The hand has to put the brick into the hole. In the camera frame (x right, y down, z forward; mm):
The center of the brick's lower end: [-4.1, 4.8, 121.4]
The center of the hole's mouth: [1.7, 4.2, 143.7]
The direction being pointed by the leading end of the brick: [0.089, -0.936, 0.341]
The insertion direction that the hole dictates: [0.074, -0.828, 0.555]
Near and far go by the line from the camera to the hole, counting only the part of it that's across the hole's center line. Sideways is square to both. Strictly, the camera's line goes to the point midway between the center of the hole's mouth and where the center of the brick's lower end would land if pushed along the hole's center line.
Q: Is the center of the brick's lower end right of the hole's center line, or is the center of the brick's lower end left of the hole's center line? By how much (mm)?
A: 5.8 mm left
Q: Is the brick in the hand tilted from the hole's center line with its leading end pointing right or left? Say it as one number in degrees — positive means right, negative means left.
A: 0
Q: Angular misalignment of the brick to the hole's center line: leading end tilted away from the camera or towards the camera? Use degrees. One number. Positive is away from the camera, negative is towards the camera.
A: -14
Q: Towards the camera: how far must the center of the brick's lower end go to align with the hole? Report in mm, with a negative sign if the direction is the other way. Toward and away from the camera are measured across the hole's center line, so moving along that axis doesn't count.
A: -17.9
